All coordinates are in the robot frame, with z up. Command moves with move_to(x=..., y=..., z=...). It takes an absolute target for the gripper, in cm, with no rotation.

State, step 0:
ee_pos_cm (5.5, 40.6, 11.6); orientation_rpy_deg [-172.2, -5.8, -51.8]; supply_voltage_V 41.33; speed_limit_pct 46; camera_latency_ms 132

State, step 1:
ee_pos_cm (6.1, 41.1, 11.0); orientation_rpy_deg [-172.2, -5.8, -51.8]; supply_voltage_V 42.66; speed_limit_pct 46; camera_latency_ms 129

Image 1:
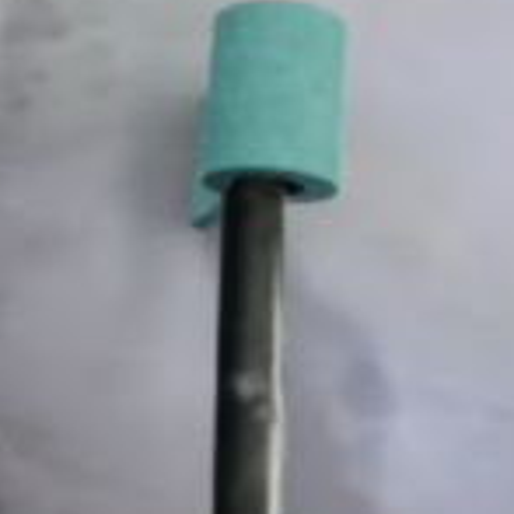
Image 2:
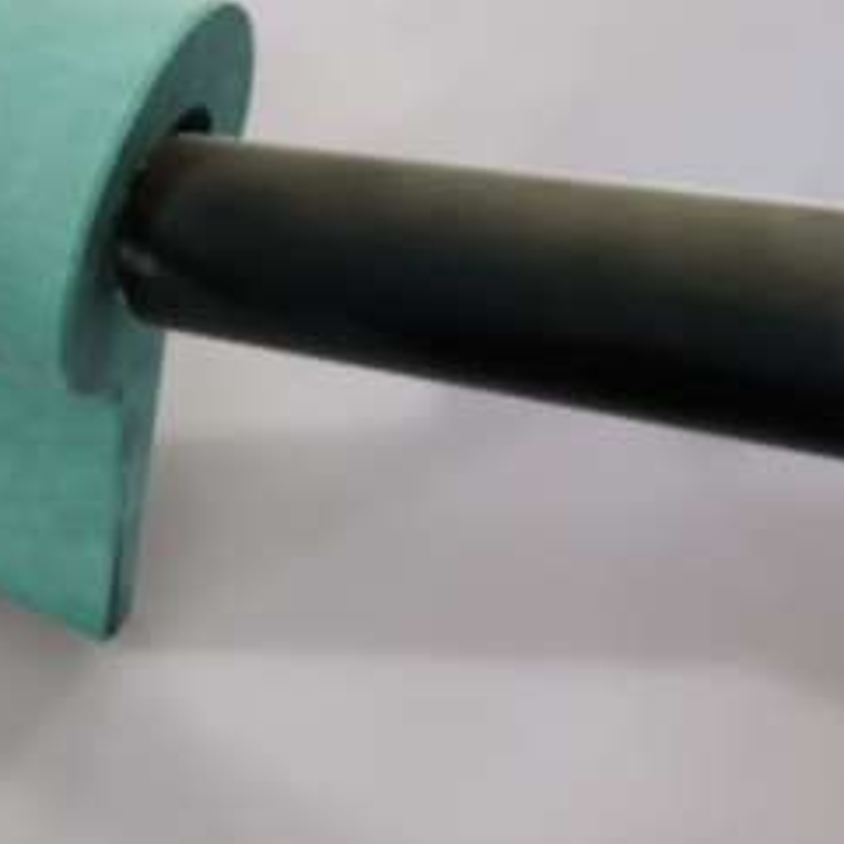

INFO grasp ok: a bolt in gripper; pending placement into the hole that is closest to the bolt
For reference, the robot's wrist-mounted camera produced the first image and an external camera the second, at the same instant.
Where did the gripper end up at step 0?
(5.5, 40.6, 11.6)
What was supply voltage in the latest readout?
42.66 V
